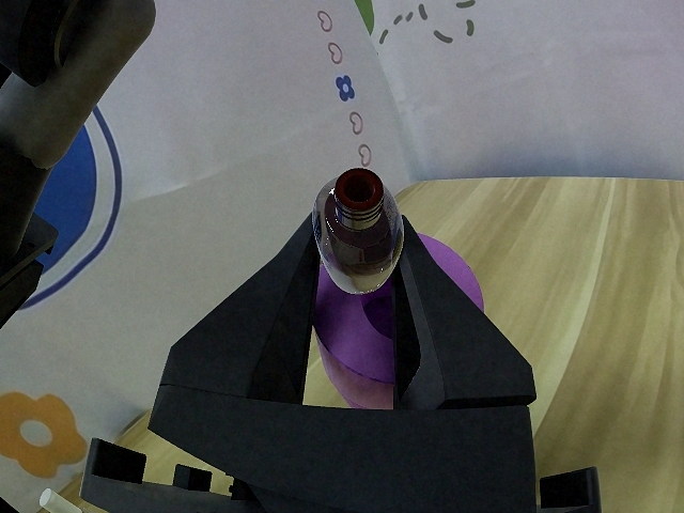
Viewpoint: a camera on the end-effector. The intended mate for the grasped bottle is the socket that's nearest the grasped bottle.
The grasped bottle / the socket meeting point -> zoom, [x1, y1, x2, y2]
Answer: [140, 30, 550, 440]
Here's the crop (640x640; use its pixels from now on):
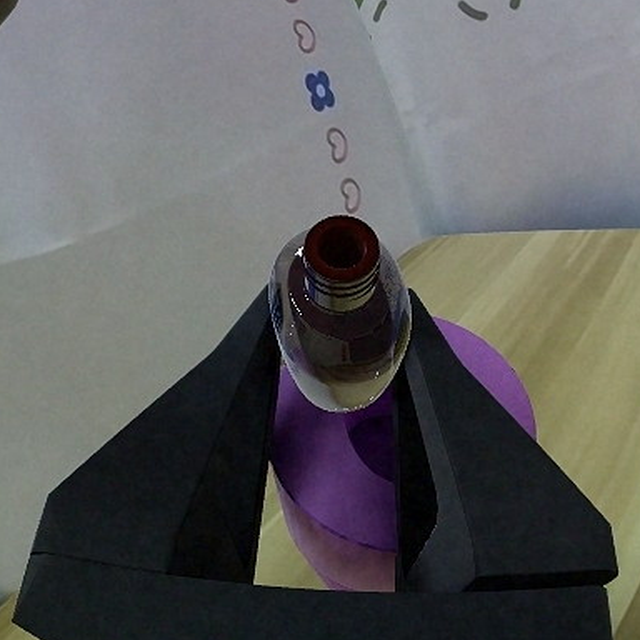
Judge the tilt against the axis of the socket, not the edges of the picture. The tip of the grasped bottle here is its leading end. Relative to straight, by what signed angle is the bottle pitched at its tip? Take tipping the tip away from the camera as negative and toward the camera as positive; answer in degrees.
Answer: -17.9°
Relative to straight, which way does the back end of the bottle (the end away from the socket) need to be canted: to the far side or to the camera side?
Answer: Far side
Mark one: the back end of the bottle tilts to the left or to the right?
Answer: right
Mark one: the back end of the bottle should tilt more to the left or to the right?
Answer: left
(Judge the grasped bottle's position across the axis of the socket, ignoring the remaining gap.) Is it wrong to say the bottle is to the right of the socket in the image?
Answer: Yes
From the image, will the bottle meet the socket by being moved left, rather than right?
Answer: No
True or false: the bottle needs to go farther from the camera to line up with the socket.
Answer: False
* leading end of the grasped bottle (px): (337, 350)
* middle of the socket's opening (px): (404, 416)
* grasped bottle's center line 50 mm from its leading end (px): (341, 253)
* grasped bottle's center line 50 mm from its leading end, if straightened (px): (338, 184)
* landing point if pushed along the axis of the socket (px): (337, 366)
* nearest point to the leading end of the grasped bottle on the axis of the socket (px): (407, 401)
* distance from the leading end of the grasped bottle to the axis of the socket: 21.9 mm
